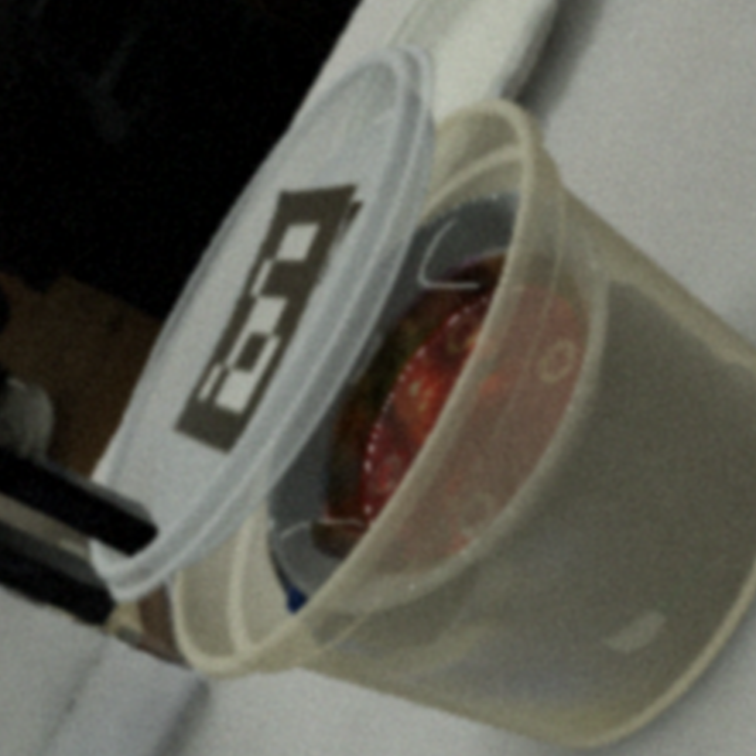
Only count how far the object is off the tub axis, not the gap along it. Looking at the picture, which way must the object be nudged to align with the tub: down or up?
Down

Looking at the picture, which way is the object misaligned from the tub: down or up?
Up

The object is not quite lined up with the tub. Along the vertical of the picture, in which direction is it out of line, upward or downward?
Upward

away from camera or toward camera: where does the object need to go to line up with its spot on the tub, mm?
toward camera, 33.4 mm
